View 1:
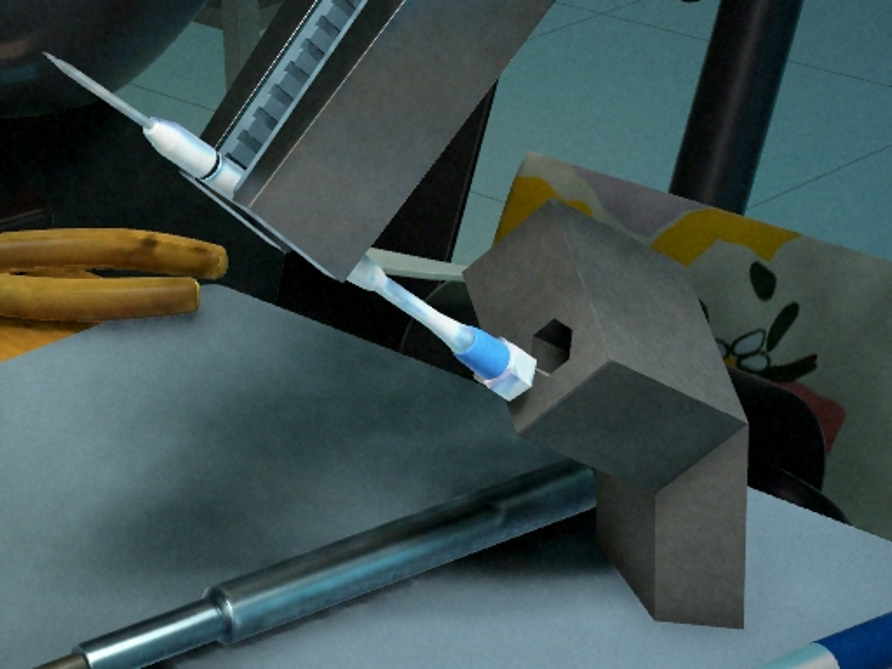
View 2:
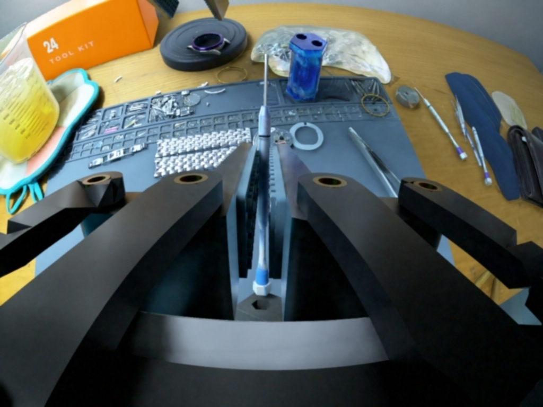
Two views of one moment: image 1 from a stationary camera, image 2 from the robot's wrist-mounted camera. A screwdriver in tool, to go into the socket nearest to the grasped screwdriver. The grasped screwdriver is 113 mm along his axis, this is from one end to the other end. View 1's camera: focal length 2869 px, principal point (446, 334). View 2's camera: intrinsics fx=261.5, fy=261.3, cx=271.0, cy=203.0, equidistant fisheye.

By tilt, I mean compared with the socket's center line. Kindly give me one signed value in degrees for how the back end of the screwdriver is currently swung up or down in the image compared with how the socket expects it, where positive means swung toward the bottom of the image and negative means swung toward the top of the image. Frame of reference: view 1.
-8°
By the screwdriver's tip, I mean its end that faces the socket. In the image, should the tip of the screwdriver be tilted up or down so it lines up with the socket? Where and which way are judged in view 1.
up
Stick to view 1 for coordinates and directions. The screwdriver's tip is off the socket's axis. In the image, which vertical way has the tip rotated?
Down
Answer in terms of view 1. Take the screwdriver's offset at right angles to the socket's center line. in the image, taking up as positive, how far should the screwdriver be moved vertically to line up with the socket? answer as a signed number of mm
+6.9 mm
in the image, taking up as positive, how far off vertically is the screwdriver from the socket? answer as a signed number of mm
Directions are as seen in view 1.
-6.9 mm
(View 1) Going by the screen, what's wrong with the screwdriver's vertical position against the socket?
It's low
